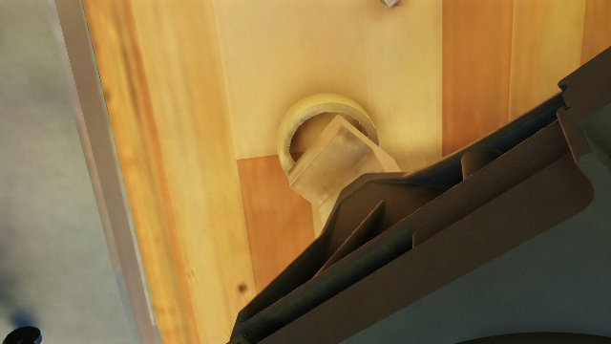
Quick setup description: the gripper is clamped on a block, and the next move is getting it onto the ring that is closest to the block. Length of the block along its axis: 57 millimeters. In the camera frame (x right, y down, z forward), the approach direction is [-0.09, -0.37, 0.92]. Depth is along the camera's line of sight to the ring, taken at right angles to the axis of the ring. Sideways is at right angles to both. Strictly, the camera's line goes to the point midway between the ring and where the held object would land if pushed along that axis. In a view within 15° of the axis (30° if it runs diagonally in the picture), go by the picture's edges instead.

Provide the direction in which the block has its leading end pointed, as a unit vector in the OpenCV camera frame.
[-0.07, -0.36, 0.93]

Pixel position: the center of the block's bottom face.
(340, 165)

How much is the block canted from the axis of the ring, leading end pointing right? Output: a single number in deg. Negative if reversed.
+1

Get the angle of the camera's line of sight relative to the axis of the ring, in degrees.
21°

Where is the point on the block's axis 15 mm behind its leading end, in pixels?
(346, 180)

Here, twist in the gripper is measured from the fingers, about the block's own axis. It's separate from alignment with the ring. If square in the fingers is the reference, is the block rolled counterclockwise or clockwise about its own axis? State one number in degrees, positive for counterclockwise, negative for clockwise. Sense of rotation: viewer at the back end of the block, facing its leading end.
+3

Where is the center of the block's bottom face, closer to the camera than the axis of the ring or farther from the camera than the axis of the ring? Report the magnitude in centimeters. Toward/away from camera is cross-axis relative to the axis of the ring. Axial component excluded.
Farther, 0.2 cm

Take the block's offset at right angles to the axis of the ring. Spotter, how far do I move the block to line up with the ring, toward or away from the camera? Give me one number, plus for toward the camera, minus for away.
+2 mm

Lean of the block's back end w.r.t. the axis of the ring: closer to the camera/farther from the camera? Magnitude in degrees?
Closer, 1°

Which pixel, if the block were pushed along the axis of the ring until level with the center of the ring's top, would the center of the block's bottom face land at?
(336, 154)

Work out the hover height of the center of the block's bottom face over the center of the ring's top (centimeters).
1.2 cm

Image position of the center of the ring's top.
(329, 151)
